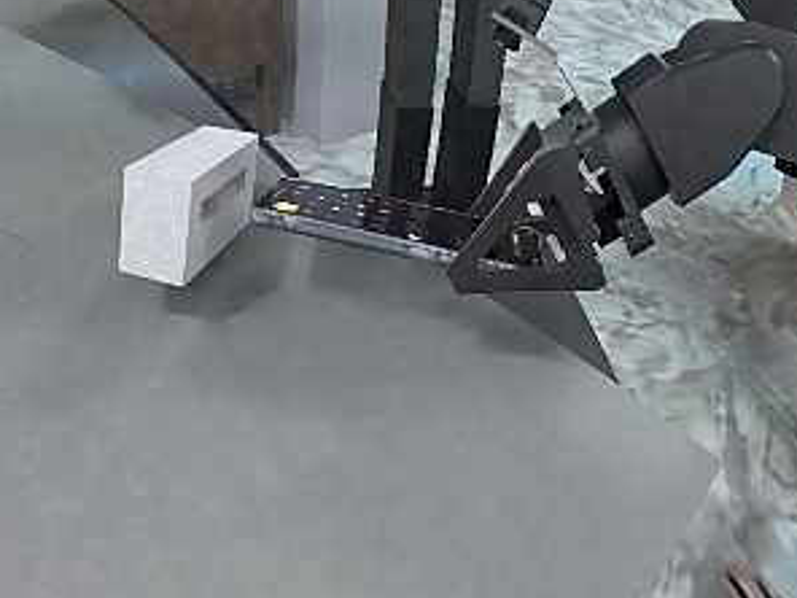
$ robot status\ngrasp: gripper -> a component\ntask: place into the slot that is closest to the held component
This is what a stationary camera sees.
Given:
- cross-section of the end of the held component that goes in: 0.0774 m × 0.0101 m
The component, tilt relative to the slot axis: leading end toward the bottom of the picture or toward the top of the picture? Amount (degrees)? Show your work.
Leading end at [264, 197]
50 mm back along its center line: [348, 214]
If it were straight, that would be at [348, 214]
The difference has a component of 0.3 px toward the bottom of the picture
At about 1.82 px/mm, that's 0.3 / 1.82 = 0.2 mm
Its tail end leans asin(0.2 / 50) = 0° that way
Answer: 0 deg
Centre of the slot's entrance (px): [224, 194]
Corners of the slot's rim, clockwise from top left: [201, 202], [246, 166], [244, 188], [199, 227]
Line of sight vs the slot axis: 73 deg
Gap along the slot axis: 22.7 mm
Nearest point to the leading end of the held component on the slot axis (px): [261, 202]
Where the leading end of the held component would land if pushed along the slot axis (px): [228, 189]
